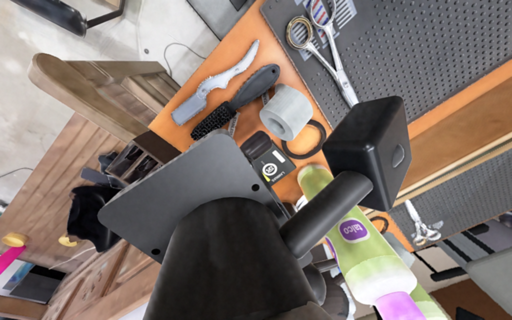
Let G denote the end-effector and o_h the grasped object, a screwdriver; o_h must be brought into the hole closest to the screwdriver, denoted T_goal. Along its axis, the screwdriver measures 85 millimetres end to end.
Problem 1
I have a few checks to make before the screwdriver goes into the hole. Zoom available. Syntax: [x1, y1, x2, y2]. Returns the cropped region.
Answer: [220, 80, 320, 180]
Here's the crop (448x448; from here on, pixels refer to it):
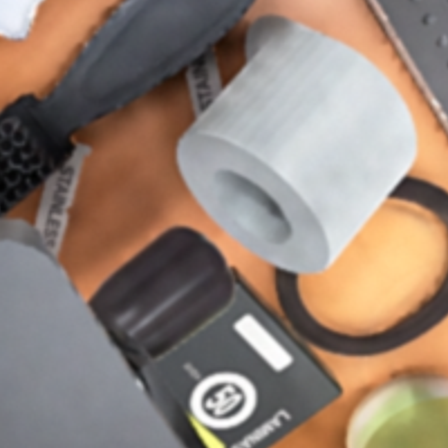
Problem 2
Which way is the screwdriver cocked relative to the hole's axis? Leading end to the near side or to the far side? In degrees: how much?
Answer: 1.9° to the far side
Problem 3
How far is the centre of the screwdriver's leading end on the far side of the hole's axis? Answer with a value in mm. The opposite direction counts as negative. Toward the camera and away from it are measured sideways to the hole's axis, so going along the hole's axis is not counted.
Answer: -0.4
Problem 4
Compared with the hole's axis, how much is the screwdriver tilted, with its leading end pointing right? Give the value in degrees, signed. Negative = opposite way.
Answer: +10.7
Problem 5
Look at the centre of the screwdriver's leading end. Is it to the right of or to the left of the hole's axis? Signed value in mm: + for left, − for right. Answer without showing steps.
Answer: -0.8
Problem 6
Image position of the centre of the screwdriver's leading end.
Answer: (213, 256)
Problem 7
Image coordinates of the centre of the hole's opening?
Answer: (250, 208)
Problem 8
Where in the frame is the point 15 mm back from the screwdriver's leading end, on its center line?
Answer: (167, 292)
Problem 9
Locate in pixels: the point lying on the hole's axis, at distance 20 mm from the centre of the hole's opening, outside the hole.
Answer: (201, 265)
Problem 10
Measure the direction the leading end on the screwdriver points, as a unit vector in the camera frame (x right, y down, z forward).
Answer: [0.76, -0.61, 0.21]
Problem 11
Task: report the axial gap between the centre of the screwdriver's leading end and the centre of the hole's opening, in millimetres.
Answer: 16.5
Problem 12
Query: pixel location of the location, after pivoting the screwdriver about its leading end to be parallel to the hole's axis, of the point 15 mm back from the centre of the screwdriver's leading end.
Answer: (175, 300)
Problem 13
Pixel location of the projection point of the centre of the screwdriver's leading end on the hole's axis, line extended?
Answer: (210, 254)
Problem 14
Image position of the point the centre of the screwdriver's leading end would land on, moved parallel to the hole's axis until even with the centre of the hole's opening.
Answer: (253, 209)
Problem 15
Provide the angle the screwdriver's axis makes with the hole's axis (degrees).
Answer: 10.9
